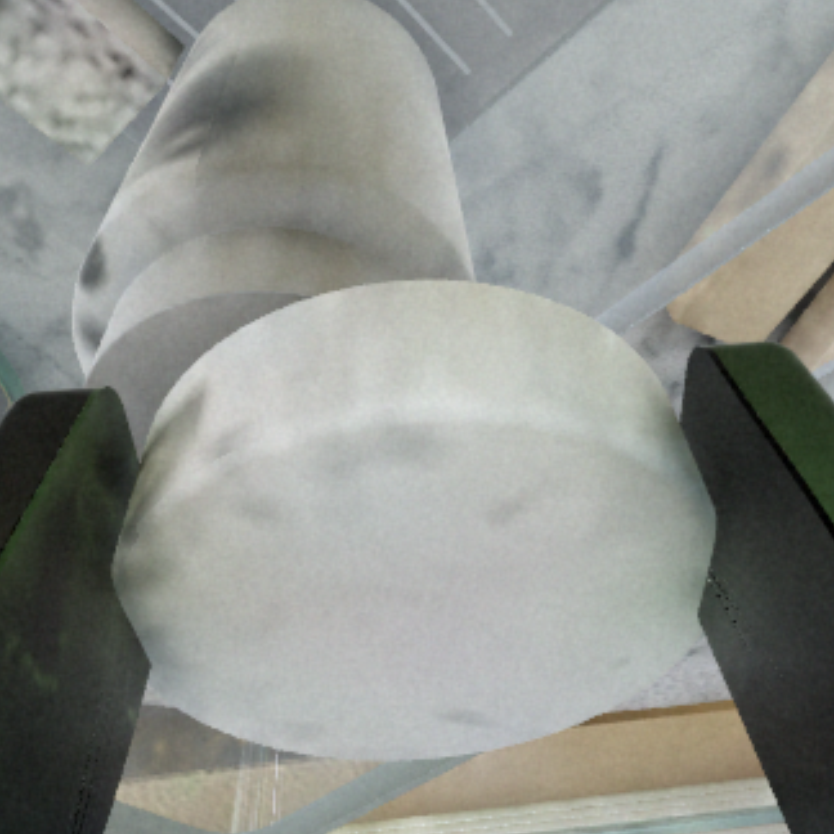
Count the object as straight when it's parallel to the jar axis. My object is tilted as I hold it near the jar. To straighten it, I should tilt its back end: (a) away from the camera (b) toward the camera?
b
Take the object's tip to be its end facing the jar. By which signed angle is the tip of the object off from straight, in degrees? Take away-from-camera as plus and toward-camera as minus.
-2°
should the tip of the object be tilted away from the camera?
yes
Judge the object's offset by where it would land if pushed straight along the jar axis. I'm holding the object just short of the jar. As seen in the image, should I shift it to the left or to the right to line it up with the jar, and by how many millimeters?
To the left, 14 mm
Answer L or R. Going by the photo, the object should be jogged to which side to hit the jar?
L
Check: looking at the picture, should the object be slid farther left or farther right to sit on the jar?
Farther left
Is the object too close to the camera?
Yes.
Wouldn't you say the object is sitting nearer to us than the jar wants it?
Yes
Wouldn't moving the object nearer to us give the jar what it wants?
No
